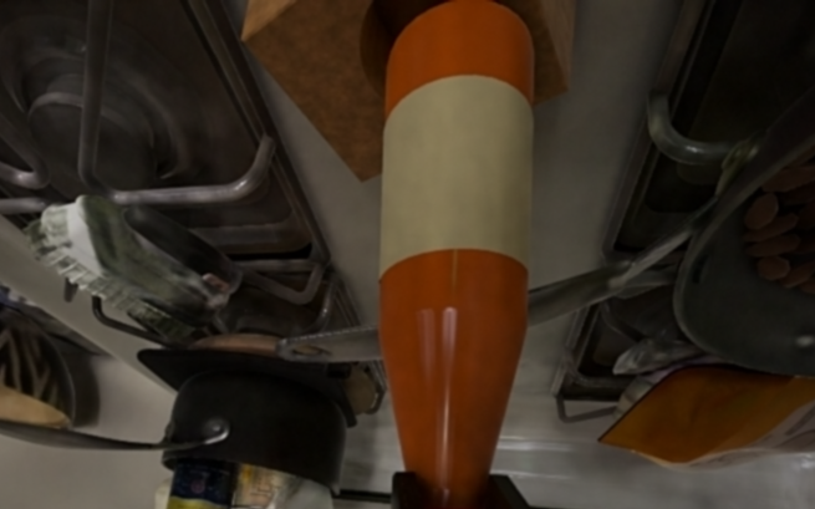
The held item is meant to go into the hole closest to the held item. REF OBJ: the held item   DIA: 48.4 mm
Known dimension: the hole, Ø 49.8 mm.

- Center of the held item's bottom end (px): (458, 61)
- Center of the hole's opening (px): (432, 53)
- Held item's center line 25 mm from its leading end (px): (456, 135)
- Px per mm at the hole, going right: 3.0
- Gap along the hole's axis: 4 mm
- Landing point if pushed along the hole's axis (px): (459, 51)
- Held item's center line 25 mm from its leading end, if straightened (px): (450, 126)
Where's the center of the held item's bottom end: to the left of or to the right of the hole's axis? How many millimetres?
9 mm right
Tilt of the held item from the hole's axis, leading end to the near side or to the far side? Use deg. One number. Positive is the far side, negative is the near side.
-9
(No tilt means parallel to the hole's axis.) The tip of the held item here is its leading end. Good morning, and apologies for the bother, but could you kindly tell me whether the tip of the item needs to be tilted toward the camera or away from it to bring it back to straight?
Away
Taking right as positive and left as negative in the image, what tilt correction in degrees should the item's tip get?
6°
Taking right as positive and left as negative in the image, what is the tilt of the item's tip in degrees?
-6°
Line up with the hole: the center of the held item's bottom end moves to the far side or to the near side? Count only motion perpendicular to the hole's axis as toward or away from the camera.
Far side
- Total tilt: 10°
